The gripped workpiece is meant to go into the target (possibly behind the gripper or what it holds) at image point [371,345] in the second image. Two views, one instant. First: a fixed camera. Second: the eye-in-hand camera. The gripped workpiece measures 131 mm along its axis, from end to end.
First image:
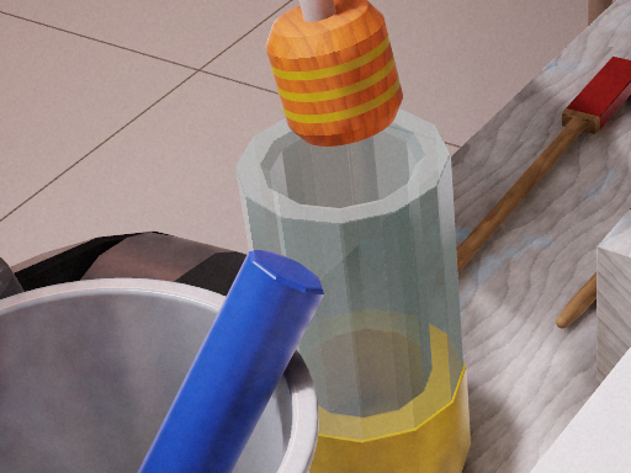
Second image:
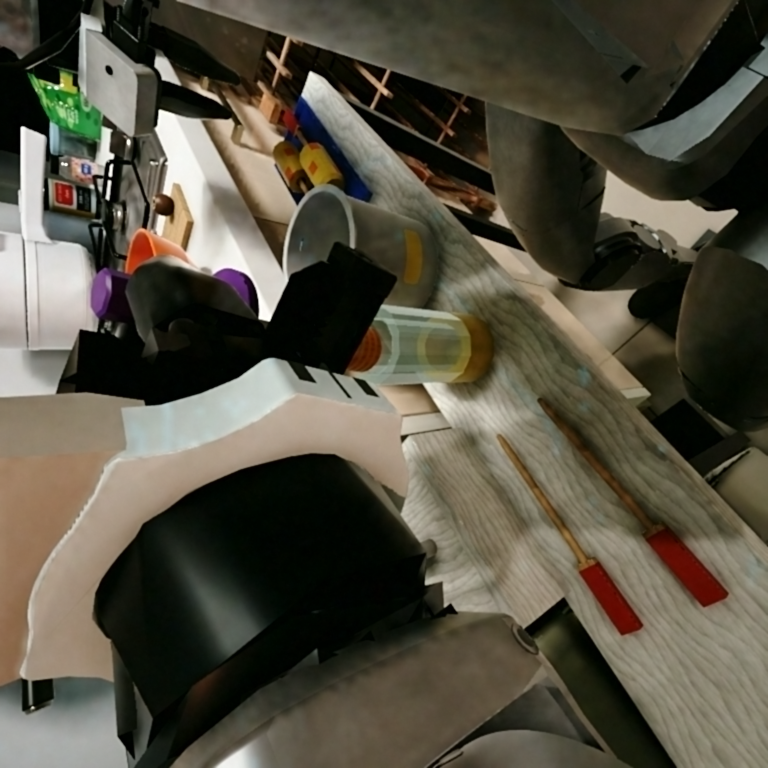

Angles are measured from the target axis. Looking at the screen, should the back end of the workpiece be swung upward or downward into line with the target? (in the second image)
downward

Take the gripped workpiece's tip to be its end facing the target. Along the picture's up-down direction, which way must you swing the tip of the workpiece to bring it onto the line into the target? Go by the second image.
Upward

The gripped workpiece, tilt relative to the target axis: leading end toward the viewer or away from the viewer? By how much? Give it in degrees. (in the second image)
10° away

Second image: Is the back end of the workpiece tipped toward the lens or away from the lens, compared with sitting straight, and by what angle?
Toward the lens, 10°

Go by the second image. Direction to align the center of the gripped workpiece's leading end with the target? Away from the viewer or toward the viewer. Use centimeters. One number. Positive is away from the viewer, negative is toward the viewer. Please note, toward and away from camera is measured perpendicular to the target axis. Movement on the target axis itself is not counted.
+0.36

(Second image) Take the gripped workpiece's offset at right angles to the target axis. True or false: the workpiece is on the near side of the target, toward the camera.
True

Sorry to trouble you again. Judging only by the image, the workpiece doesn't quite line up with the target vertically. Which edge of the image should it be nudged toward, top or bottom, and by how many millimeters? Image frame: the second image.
Top, 2.7 mm

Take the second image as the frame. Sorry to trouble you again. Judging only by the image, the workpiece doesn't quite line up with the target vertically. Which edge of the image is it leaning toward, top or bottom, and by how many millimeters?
Bottom, 2.7 mm

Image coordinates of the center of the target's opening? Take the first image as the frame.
(342, 159)

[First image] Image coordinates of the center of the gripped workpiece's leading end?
(349, 124)

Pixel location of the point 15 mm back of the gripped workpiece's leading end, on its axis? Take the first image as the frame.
(332, 62)

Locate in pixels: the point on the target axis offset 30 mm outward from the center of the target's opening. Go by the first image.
(329, 40)

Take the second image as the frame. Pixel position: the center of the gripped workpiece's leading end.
(366, 350)

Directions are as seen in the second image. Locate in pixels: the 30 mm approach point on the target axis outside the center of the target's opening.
(328, 344)

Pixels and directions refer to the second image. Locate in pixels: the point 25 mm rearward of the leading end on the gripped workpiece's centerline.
(335, 343)

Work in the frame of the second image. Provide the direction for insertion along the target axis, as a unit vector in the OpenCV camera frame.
[0.75, -0.04, 0.66]

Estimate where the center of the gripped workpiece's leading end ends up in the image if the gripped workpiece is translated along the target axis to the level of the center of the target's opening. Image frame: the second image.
(375, 350)

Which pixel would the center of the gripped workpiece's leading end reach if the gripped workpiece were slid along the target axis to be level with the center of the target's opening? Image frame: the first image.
(351, 149)

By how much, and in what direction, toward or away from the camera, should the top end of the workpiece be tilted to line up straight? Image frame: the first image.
9° toward the camera

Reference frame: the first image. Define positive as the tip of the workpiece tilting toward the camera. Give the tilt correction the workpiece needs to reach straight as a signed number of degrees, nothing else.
-9
